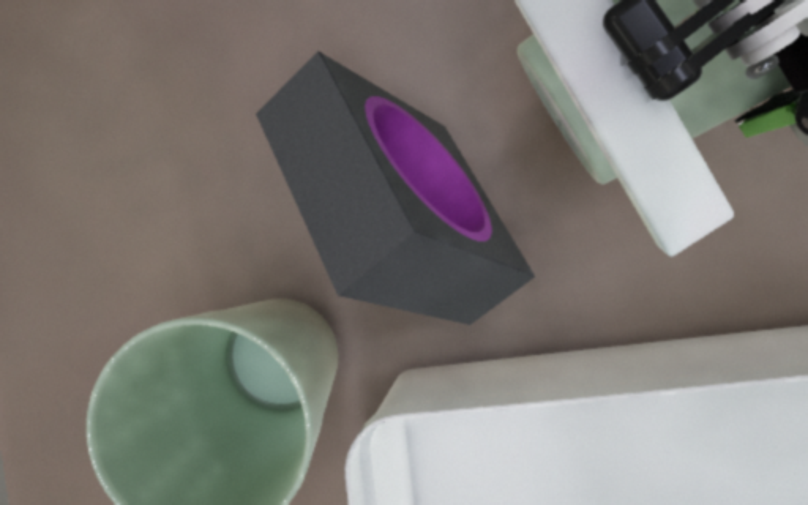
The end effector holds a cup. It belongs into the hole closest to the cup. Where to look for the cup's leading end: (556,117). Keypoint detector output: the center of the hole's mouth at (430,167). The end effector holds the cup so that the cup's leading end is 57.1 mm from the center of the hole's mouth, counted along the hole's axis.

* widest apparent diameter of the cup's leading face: 161 px
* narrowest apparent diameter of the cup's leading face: 13 px
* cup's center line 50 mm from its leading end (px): (665,49)
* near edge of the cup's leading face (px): (565,117)
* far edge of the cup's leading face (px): (550,118)
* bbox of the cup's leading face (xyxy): [514, 48, 599, 186]
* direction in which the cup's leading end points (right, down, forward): [-0.84, 0.52, 0.17]
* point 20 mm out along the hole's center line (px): (464,138)
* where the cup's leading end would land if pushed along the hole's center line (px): (453,203)

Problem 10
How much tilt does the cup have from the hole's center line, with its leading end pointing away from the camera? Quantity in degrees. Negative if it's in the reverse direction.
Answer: -12

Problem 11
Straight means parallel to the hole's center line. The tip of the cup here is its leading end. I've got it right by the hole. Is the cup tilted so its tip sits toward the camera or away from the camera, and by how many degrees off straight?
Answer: Tip toward the camera, 12°

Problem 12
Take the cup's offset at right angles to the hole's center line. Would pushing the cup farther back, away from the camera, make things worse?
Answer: No

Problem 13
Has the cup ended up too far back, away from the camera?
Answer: No

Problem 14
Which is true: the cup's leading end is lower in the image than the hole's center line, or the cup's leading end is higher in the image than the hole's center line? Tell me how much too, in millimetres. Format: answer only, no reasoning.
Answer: lower, 18.4 mm

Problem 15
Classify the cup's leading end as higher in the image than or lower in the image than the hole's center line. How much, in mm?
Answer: lower, 18.4 mm
